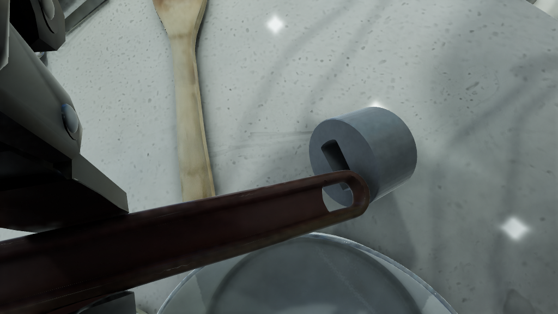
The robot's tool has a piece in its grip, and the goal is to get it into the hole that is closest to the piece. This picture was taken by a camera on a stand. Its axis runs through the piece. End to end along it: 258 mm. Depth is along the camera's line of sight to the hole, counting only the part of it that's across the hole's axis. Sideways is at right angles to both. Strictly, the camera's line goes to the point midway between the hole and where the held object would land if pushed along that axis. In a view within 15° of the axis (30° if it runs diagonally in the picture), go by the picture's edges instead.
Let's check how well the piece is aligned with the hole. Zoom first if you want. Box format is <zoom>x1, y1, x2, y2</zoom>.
<zoom>210, 34, 490, 314</zoom>
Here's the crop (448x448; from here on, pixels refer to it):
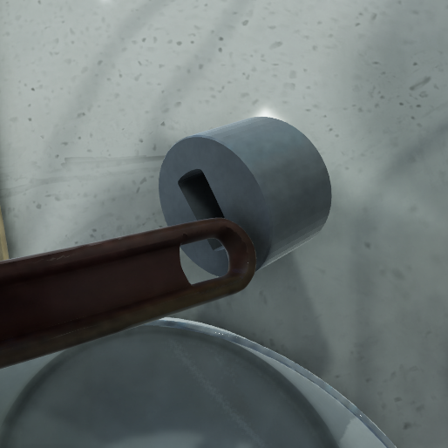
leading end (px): (248, 248)
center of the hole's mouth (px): (206, 209)
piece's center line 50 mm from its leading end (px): (80, 290)
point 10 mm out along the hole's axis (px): (182, 219)
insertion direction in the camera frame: [0.82, -0.29, 0.48]
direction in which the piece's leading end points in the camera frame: [0.89, -0.13, 0.44]
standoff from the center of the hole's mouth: 3 mm
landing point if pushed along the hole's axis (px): (255, 244)
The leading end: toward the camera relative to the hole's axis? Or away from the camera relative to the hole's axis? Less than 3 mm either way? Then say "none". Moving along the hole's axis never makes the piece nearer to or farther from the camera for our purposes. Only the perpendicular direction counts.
toward
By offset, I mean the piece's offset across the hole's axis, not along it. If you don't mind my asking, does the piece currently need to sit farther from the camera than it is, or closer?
farther
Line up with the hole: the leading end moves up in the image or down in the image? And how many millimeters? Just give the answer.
up, 15 mm
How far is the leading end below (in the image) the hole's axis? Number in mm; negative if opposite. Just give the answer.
15
